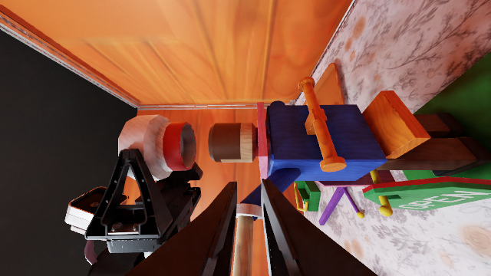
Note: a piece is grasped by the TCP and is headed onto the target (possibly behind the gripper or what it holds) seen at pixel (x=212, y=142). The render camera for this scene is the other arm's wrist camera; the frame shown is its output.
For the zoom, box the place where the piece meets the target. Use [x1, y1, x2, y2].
[100, 70, 230, 200]
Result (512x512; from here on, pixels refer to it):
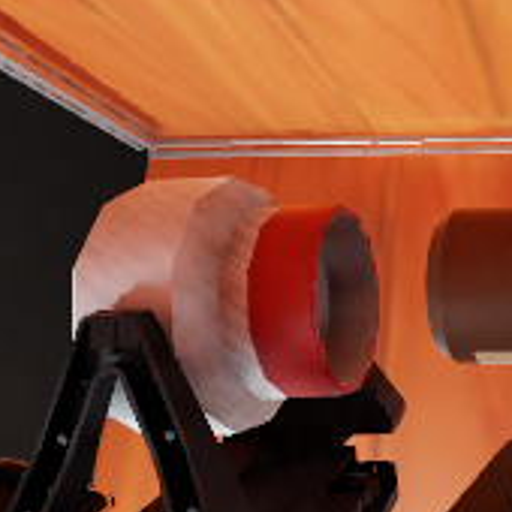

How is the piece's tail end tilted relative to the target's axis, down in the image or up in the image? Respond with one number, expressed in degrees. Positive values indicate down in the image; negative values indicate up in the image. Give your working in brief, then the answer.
Leading end at (350, 298)
50 mm back along its center line: (185, 306)
If it were straight, that would be at (189, 299)
The difference has a component of 7.2 px down in the image
At about 3.28 px/mm, that's 7.2 / 3.28 = 2.2 mm
Its tail end leans asin(2.2 / 50) = 3° that way, so its leading end points up in the image
Answer: 3

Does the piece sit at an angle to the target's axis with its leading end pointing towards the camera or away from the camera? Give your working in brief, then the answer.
Leading end at (350, 298)
50 mm back along its center line: (185, 306)
If it were straight, that would be at (189, 299)
The difference has a component of 4.6 px towards the camera
At about 2.18 px/mm, that's 4.6 / 2.18 = 2.1 mm
Its tail end leans asin(2.1 / 50) = 2° that way, so its leading end points away from the camera
Answer: away
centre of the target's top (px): (443, 285)
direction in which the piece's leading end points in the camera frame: [1.00, -0.05, 0.01]
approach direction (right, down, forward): [1.00, -0.01, -0.03]
